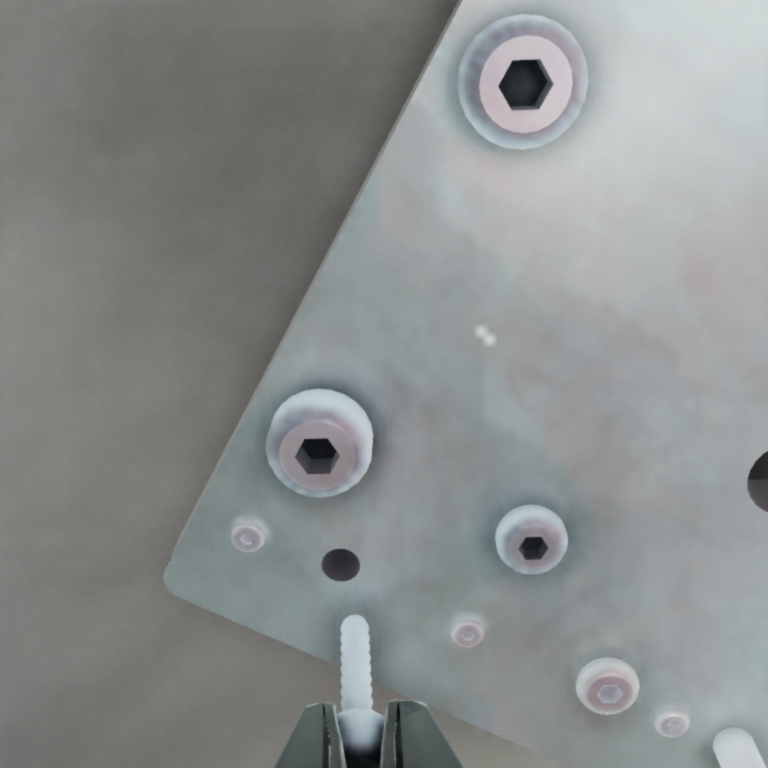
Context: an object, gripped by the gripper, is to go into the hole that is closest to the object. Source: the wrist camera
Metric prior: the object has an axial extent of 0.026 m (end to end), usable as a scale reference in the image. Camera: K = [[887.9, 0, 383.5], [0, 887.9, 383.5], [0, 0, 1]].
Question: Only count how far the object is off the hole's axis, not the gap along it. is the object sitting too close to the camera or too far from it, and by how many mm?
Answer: too far from the camera, 7.2 mm
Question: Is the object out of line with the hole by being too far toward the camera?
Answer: No
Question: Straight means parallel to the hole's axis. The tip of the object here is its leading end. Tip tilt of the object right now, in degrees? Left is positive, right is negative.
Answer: +4°
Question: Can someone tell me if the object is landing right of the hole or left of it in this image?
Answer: It's landing right of it.
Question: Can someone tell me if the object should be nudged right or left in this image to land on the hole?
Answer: It should be nudged left.
